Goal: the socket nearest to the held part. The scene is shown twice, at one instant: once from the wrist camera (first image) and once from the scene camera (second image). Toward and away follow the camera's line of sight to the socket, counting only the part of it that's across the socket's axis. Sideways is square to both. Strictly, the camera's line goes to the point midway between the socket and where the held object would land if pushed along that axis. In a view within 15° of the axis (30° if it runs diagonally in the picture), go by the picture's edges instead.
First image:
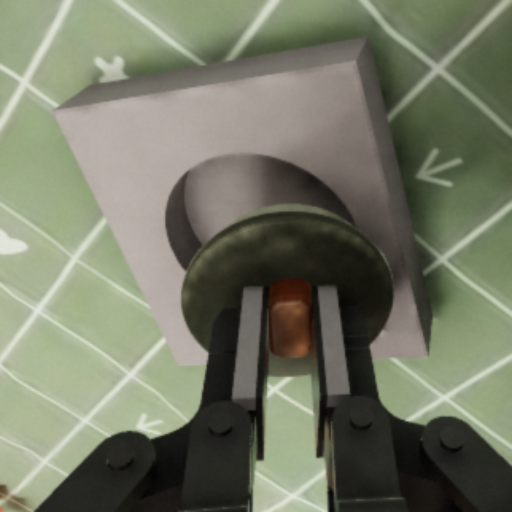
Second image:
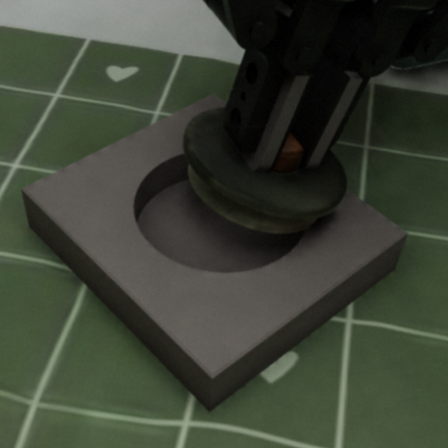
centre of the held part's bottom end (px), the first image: [289, 271]
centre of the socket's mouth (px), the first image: [261, 242]
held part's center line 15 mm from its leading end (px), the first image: [289, 307]
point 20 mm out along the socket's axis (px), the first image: [239, 285]
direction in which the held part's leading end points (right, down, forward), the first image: [-0.11, -0.49, 0.87]
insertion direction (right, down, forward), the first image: [0.17, -0.48, 0.86]
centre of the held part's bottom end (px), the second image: [254, 187]
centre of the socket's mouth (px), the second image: [221, 205]
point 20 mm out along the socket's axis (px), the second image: [224, 163]
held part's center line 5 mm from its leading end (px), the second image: [259, 176]
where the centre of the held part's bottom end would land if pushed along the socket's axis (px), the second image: [252, 203]
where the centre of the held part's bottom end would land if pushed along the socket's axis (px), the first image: [296, 255]
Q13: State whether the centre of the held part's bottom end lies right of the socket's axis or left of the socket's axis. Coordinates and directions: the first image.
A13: right
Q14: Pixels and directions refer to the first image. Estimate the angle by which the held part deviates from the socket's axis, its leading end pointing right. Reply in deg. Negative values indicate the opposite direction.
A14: -15
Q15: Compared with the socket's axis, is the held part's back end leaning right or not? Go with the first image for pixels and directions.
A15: yes
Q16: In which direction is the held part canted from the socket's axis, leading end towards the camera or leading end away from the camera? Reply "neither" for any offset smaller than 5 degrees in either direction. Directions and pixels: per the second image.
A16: towards
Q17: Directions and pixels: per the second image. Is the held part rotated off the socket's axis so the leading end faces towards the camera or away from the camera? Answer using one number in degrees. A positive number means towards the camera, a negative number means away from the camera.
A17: +8
